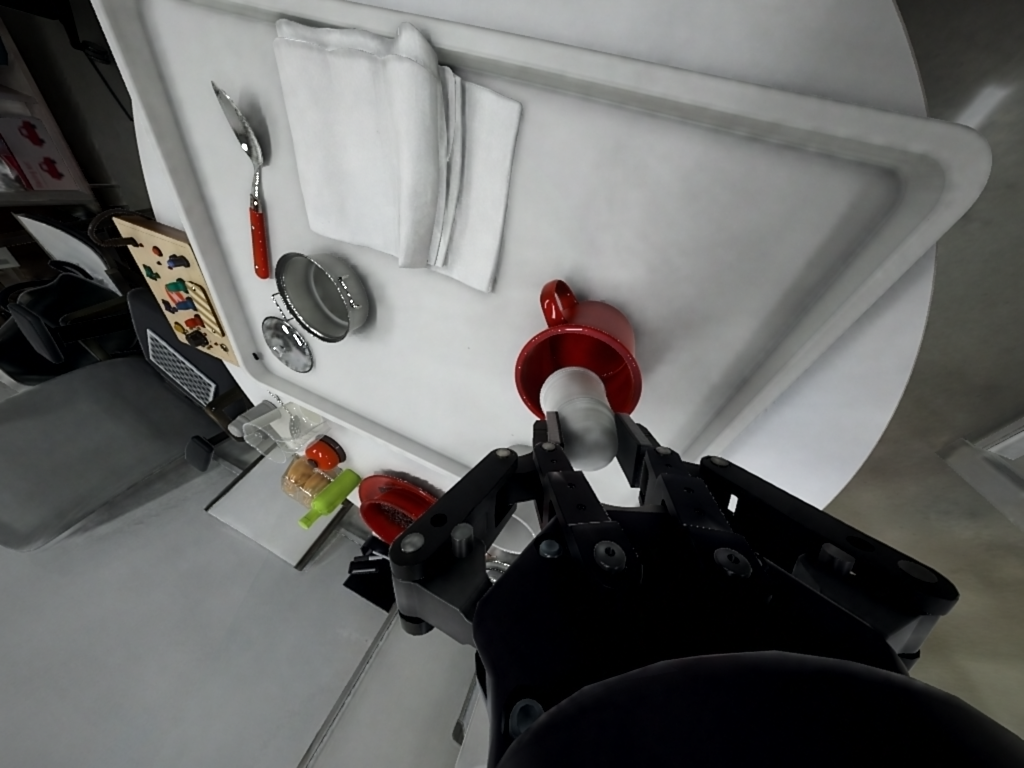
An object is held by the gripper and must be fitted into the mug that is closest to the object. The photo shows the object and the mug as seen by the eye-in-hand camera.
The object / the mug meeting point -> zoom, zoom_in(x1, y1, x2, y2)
zoom_in(480, 230, 760, 510)
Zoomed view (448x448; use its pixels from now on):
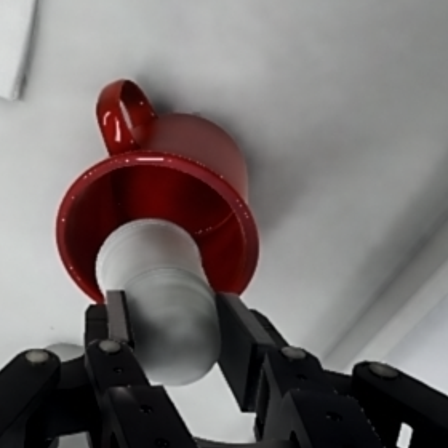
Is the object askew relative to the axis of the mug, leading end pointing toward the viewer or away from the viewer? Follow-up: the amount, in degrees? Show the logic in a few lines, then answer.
Leading end at (147, 267)
50 mm back along its center line: (167, 320)
If it were straight, that would be at (121, 343)
The difference has a component of 30.7 px toward the viewer
At about 2.1 px/mm, that's 30.7 / 2.1 = 14.6 mm
Its rear end leans asin(14.6 / 50) = 17° that way, so its leading end points away from the viewer
=> away, 17 degrees
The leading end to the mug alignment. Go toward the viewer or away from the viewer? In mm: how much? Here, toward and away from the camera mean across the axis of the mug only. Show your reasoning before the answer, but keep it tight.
Leading end at (147, 267), mug at (149, 249)
Gap along the axis ≈ 9.8 mm
Pushed straight in, it lands at (152, 256)
Its miss has a component of 5.5 px away from the viewer
Scale that way ≈ 1.82 px/mm
Offset = 5.5 / 1.82 = 3.0 mm
=> toward, 3.0 mm
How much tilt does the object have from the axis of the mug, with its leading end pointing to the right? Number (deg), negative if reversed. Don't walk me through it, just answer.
-14
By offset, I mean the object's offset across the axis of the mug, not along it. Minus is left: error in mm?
2.0 mm
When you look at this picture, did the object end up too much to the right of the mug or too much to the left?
right
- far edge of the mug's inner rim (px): (126, 313)
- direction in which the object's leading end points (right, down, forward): [0.06, -0.32, 0.95]
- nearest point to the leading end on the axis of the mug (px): (145, 261)
